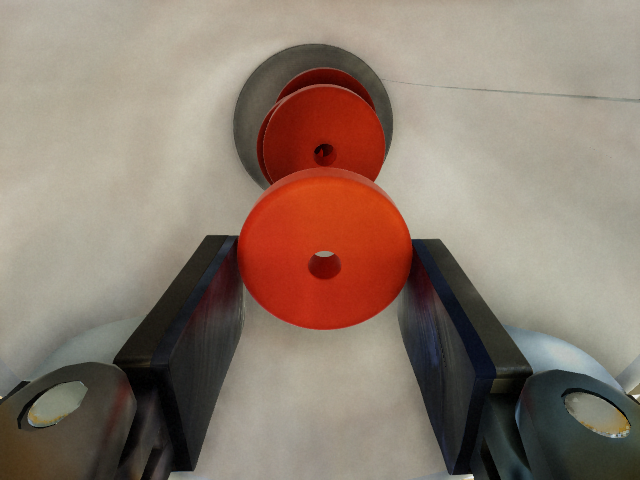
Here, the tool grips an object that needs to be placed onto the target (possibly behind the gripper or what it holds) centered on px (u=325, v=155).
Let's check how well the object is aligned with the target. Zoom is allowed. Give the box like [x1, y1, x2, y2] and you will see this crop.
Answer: [160, 30, 510, 380]
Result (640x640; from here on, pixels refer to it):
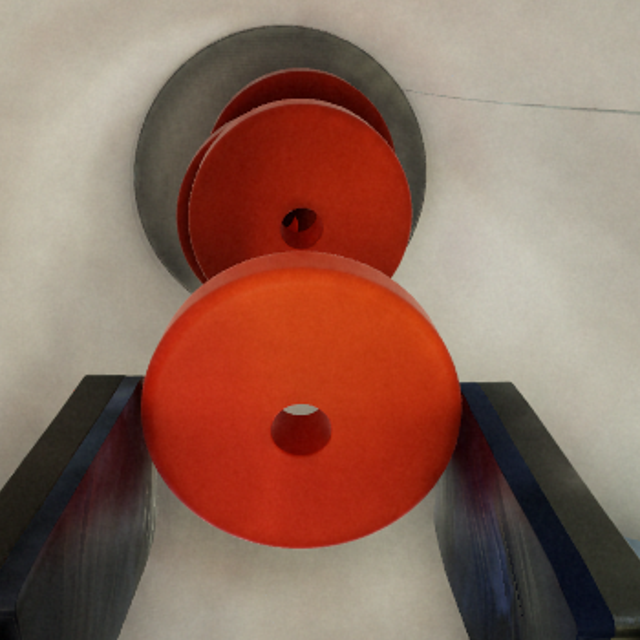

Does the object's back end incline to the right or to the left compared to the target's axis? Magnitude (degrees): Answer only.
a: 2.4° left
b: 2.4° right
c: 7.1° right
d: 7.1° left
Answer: a

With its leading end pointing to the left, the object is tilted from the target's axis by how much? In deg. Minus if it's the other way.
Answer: -2.4

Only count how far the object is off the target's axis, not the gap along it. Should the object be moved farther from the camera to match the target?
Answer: No

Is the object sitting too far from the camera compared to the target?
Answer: Yes

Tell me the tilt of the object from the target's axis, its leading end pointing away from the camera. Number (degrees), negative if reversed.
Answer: 5.1

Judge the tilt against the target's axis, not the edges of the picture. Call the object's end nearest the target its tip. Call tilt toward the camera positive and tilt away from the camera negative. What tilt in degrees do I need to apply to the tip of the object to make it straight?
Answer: +5.1°

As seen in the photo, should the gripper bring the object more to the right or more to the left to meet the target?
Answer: It should bring it more to the right.

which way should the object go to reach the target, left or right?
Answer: right
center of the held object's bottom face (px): [300, 391]
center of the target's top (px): [301, 229]
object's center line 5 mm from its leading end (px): [300, 410]
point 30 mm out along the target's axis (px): [318, 304]
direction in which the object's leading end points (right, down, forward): [0.00, -0.45, 0.89]
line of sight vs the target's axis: 17.6°
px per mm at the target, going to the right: 6.1
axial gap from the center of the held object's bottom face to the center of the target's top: 31.6 mm
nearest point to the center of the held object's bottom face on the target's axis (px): [319, 310]
